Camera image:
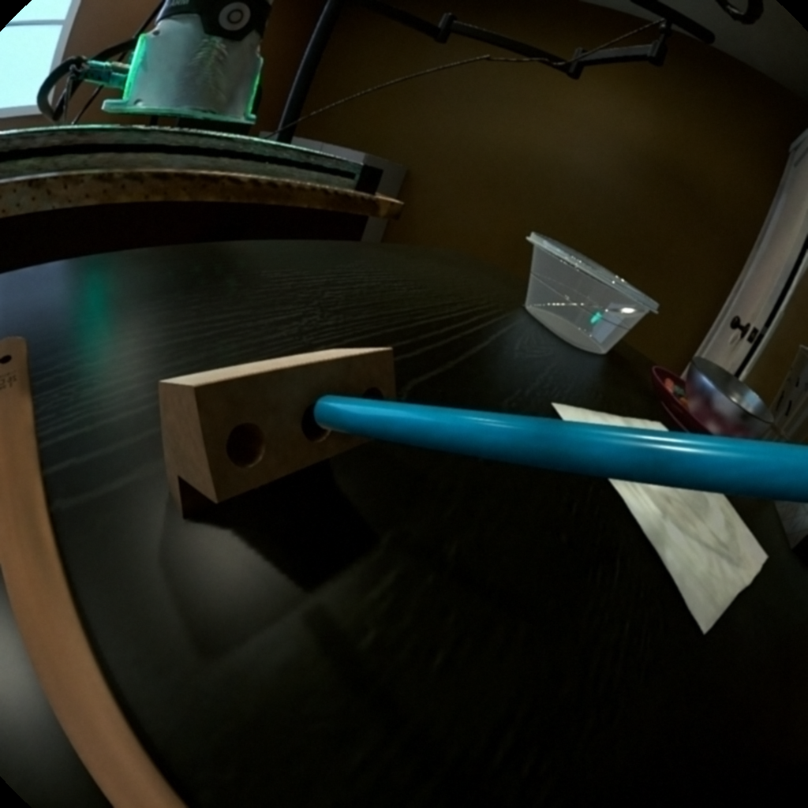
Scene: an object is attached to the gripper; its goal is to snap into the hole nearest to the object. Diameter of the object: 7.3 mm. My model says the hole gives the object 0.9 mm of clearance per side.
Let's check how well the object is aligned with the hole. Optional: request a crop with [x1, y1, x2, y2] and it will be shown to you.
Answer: [250, 310, 430, 490]
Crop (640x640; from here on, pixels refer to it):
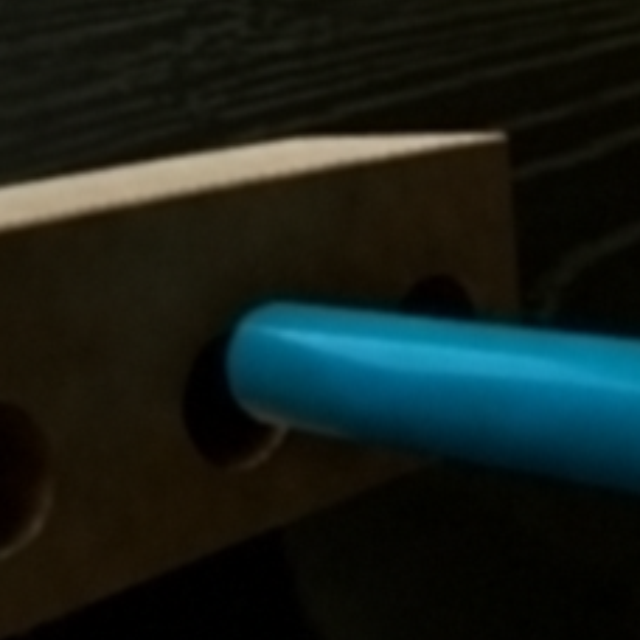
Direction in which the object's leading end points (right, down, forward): [-0.79, -0.08, 0.61]
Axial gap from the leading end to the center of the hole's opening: 2 mm
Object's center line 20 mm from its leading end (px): [513, 398]
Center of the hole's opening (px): [240, 399]
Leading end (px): [264, 360]
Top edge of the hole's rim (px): [251, 328]
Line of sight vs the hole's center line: 39.8°
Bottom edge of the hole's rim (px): [229, 470]
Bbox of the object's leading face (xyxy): [218, 302, 308, 419]
